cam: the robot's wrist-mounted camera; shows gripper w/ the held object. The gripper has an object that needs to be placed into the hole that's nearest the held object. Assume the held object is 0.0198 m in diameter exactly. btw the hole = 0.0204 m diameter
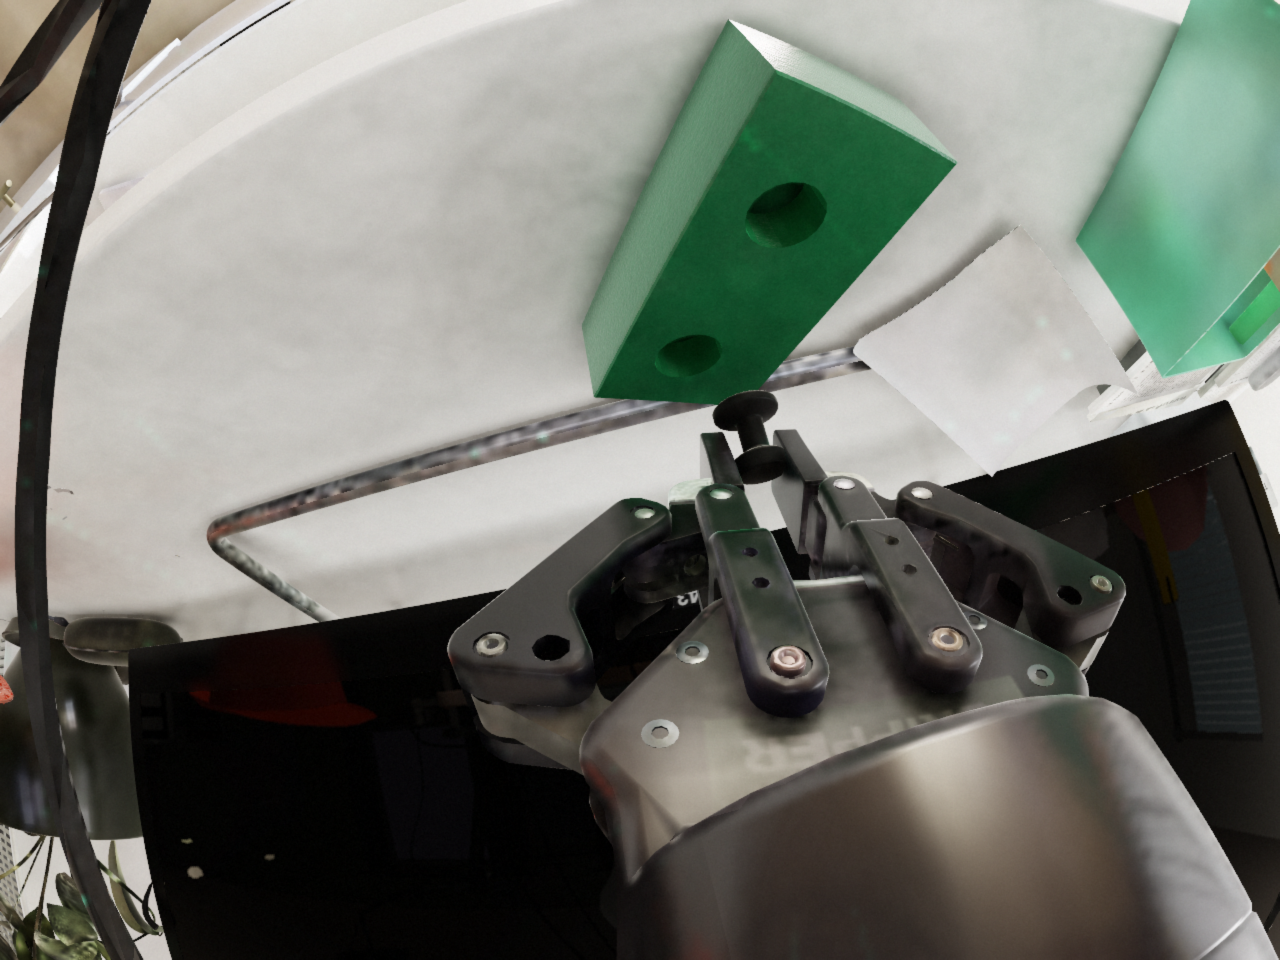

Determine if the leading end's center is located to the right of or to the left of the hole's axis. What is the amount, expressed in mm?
11.4 mm right
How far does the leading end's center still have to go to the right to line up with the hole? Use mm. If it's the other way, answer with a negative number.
-11.4
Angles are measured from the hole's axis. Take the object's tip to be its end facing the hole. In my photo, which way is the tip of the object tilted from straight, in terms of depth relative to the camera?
Toward the camera
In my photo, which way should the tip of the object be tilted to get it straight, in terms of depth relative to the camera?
Away from the camera
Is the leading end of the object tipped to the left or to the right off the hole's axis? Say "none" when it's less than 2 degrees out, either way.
none
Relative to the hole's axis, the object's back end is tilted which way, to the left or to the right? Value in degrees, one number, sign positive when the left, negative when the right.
1
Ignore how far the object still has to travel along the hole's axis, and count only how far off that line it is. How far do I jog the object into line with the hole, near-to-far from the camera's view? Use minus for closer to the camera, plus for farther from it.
-9.9 mm
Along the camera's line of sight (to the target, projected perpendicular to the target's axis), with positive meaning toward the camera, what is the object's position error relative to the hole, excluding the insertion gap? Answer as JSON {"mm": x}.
{"mm": -9.9}
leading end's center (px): (744, 406)
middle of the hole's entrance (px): (688, 356)
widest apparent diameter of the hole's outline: 69 px
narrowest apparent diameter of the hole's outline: 39 px
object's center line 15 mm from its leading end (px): (757, 451)
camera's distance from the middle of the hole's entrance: 16.9 cm
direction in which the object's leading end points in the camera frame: [-0.18, -0.91, 0.37]
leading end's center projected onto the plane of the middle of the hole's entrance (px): (730, 363)
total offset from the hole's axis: 15.1 mm
